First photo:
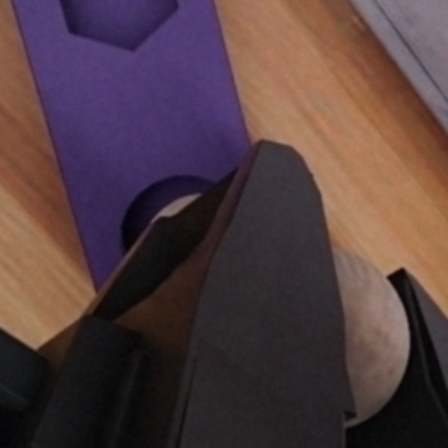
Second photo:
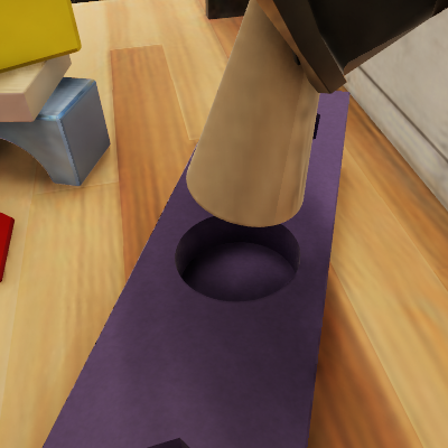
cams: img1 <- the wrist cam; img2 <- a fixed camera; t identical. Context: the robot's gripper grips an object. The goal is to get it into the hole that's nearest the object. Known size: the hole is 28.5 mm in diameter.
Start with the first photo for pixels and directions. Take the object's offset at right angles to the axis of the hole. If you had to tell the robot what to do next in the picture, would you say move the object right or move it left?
I'd say move it left.
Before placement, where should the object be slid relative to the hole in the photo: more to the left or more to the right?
It should be slid more to the left.
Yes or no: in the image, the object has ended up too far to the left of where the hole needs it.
No
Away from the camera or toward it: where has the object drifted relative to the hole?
Toward it
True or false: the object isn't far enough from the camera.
True
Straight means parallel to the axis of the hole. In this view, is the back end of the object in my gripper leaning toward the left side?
No
